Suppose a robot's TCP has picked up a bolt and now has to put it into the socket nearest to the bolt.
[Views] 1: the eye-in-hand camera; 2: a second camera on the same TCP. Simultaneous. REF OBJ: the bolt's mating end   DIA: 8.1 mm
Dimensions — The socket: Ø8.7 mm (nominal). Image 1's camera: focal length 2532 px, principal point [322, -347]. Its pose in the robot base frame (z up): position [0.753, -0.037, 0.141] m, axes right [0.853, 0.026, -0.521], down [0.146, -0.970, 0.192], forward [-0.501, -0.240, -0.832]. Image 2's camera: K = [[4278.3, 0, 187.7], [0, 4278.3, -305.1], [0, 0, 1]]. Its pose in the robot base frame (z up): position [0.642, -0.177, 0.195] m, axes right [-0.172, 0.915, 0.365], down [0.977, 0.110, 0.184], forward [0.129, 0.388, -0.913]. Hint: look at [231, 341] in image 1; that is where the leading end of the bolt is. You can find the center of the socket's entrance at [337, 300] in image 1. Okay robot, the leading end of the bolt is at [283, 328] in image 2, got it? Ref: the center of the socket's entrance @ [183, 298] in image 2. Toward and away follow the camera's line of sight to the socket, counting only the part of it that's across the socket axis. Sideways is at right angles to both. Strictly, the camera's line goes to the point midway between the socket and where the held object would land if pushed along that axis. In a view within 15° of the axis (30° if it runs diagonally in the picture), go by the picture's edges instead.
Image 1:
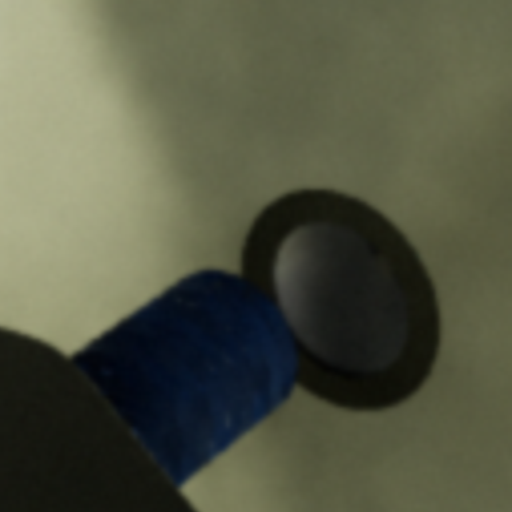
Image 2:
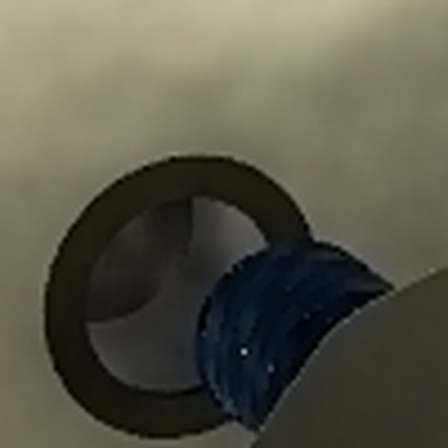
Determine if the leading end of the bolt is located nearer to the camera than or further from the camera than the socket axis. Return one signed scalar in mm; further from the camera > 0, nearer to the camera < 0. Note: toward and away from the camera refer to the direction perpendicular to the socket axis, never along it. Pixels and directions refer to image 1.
0.3

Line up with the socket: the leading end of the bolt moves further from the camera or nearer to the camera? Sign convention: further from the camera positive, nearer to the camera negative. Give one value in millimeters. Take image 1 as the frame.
-0.3

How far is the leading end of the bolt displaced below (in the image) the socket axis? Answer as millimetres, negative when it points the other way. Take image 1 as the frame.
-1.7

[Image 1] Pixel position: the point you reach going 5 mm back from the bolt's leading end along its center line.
[176, 382]

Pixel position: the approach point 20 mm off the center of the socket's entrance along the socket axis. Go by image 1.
[120, 470]

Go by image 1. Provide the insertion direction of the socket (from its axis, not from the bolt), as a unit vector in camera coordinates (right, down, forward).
[0.52, -0.19, 0.83]

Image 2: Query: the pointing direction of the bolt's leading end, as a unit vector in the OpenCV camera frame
[-0.38, -0.19, 0.91]

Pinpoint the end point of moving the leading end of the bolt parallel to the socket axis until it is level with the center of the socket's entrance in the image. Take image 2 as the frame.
[209, 266]

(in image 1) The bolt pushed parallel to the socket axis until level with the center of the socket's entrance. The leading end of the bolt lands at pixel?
[315, 277]

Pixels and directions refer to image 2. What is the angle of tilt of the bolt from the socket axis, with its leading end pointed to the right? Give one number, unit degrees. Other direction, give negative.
-1
